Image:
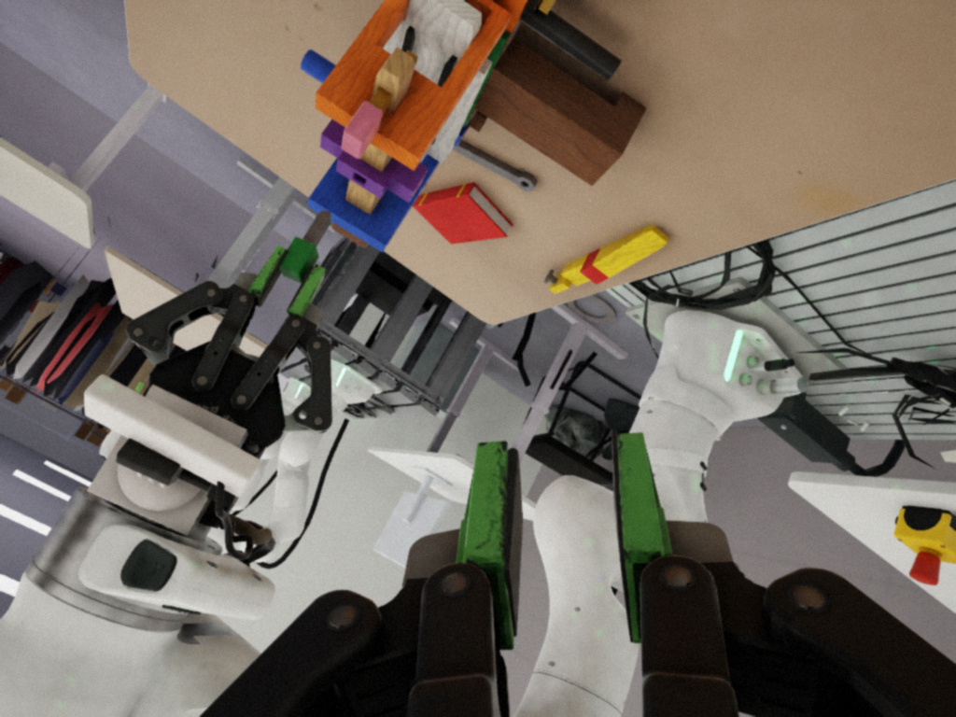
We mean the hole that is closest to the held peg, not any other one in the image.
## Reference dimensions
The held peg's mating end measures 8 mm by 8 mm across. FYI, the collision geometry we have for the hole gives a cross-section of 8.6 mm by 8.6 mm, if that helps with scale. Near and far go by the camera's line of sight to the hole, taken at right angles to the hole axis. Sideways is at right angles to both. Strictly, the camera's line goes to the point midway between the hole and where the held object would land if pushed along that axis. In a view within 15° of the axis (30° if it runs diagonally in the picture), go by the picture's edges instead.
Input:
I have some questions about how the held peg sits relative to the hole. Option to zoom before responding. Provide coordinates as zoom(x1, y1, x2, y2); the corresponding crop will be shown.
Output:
zoom(280, 150, 400, 270)
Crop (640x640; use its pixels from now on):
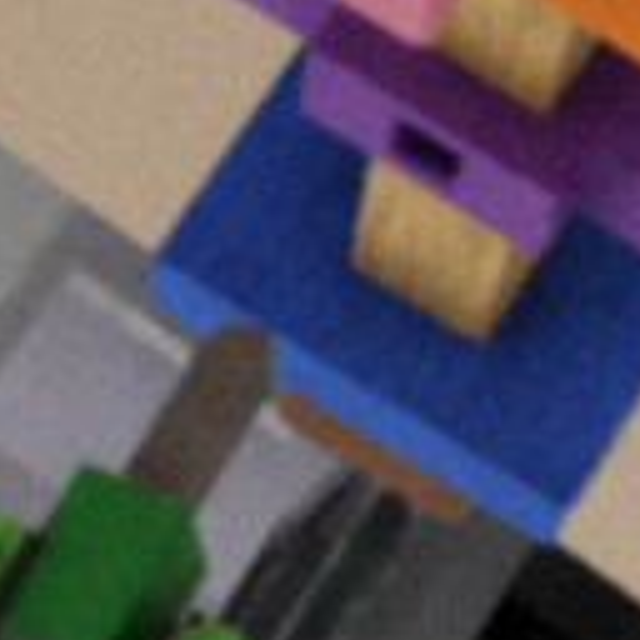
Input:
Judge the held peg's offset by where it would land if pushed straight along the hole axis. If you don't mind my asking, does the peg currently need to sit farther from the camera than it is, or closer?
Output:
closer
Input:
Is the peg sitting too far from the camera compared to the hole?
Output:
Yes
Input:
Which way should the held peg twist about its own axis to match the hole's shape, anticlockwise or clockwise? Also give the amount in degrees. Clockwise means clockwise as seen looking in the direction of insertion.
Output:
Unclear from this view: probably between 43 deg clockwise and 7 deg clockwise. I'd look again from closer, or from another side.
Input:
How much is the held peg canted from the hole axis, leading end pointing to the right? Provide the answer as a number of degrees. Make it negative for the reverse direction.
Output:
-3
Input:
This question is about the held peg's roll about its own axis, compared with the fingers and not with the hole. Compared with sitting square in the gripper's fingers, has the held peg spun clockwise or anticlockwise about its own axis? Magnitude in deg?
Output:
Hard to tell from this view: probably between 2 deg anticlockwise and 38 deg anticlockwise. A closer look or another angle would help.
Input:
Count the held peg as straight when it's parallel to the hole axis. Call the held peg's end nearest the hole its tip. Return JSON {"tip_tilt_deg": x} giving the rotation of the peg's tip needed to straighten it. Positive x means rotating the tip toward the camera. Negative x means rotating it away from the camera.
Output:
{"tip_tilt_deg": 4}
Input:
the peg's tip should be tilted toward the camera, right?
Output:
yes
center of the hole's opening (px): (426, 154)
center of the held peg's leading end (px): (255, 335)
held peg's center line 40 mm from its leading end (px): (101, 588)
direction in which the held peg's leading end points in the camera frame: [0.39, -0.85, 0.35]
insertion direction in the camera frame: [0.45, -0.84, 0.31]
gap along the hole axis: 32.4 mm
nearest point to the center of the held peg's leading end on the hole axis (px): (295, 349)
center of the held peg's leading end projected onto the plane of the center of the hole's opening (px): (387, 142)
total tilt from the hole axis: 4 deg
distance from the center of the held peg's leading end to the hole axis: 6.2 mm
